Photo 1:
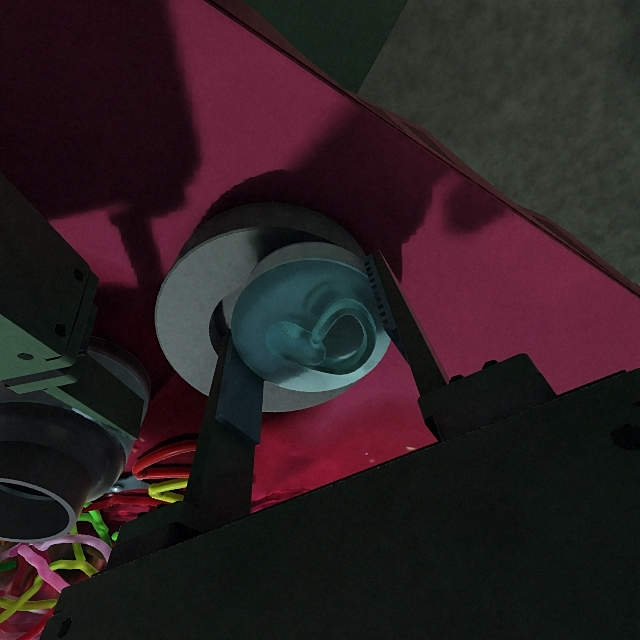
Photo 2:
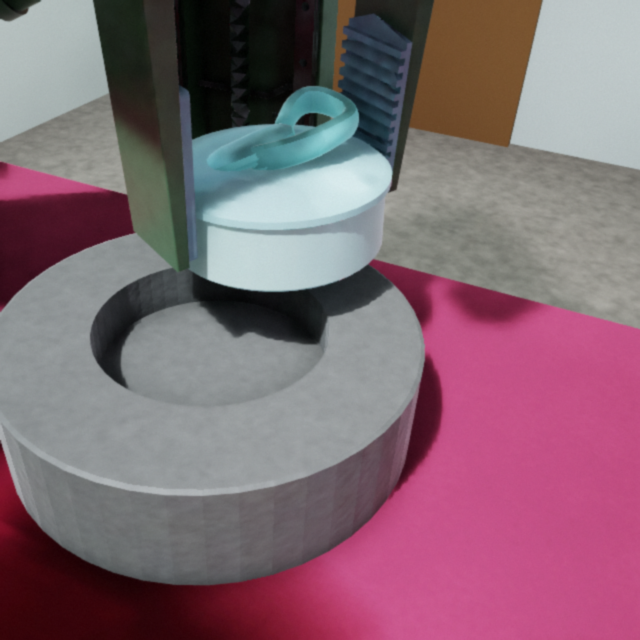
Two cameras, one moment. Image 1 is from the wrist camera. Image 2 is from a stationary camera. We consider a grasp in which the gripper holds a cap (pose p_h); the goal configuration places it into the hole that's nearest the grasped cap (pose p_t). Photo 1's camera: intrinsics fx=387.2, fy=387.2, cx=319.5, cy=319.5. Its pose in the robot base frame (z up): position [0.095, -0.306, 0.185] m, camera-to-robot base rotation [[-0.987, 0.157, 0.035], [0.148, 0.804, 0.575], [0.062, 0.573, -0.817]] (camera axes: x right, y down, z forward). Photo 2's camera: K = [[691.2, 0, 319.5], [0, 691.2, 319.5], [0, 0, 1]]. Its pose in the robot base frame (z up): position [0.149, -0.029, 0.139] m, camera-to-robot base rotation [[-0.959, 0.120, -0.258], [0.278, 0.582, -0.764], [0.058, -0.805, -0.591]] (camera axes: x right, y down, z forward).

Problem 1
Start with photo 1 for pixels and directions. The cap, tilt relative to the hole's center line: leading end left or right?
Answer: Right
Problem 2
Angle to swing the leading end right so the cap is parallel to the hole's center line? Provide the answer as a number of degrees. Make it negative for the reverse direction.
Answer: -3
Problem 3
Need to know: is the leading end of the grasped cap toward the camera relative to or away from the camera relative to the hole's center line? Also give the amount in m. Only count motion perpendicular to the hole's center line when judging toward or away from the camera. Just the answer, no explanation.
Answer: Toward, 0.0272 m
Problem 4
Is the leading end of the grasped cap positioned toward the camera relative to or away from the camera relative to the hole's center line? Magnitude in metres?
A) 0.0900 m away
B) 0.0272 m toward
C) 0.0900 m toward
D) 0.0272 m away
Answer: B
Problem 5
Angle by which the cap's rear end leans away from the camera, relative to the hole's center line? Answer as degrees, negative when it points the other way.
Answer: -1
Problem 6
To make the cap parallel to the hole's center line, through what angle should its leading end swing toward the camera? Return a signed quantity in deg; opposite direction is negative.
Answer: +1
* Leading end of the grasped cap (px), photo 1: (312, 305)
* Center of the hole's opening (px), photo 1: (273, 335)
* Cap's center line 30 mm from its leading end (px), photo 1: (312, 345)
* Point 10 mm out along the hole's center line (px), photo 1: (272, 347)
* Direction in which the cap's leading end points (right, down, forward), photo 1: [-0.02, -0.56, 0.83]
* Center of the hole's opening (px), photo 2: (212, 324)
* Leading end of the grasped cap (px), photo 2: (277, 236)
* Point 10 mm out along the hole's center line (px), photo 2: (211, 295)
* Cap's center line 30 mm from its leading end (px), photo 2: (274, 141)
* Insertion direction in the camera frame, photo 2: [-0.06, 0.80, 0.59]
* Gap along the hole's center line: 0.0132 m
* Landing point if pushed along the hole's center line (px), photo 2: (276, 272)
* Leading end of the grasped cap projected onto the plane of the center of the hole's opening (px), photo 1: (310, 291)
